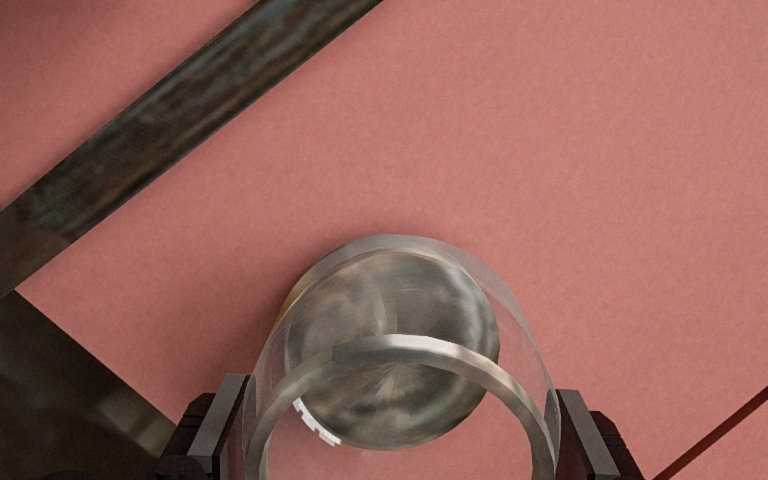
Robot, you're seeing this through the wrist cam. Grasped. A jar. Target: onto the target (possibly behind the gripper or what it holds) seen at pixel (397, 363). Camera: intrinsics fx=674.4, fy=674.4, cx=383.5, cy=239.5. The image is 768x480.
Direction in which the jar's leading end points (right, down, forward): [0.03, -0.29, 0.96]
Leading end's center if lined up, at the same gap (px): (401, 375)
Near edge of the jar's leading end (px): (362, 245)
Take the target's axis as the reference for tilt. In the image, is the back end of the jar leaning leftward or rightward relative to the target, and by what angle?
Leftward, 10°
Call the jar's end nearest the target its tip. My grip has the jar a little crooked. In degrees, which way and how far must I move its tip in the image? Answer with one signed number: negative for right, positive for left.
10°
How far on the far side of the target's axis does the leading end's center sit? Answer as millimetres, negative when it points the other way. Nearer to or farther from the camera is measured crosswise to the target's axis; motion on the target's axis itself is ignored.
-7.0
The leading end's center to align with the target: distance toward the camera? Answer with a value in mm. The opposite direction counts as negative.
-7.0
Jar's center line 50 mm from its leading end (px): (399, 452)
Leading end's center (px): (401, 353)
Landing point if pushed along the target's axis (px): (396, 342)
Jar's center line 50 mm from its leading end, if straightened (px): (438, 451)
